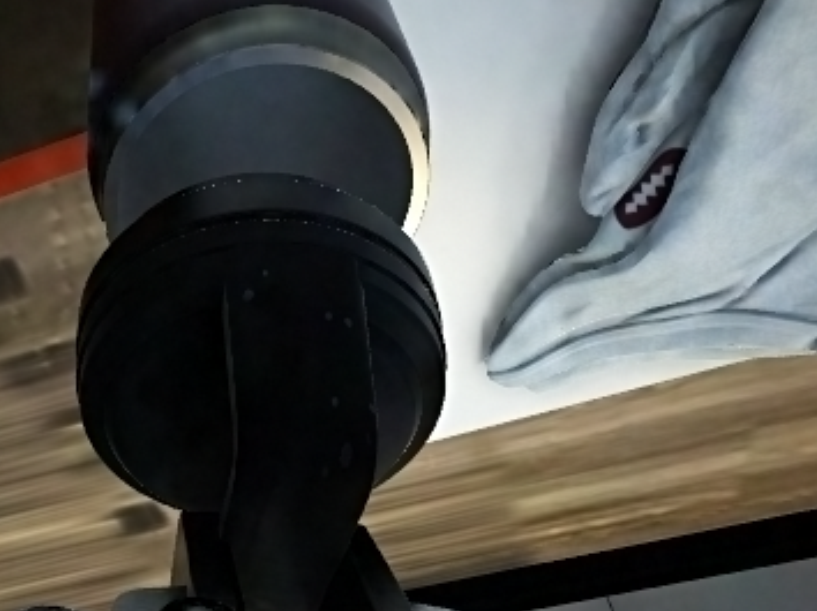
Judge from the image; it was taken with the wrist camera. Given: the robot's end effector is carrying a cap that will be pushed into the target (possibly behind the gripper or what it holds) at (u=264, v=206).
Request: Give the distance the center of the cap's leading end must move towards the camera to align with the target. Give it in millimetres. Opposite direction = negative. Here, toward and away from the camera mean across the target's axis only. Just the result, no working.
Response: 6.4
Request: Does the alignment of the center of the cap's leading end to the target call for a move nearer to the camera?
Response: Yes
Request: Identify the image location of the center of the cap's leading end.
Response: [252, 307]
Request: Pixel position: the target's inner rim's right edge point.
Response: [414, 178]
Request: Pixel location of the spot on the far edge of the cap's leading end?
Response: [270, 411]
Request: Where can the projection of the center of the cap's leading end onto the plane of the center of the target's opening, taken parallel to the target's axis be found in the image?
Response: [242, 233]
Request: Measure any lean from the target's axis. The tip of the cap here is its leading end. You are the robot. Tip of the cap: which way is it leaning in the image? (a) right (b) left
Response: a
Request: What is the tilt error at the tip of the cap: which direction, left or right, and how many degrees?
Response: Right, 2°
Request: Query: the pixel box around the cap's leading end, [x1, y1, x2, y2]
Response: [98, 172, 410, 412]
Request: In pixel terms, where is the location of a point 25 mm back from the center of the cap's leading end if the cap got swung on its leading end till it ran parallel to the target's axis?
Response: [263, 385]
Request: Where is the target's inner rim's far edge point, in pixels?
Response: [280, 318]
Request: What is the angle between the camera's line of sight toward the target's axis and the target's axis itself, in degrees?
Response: 35
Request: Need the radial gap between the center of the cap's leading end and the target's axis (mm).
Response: 8.9
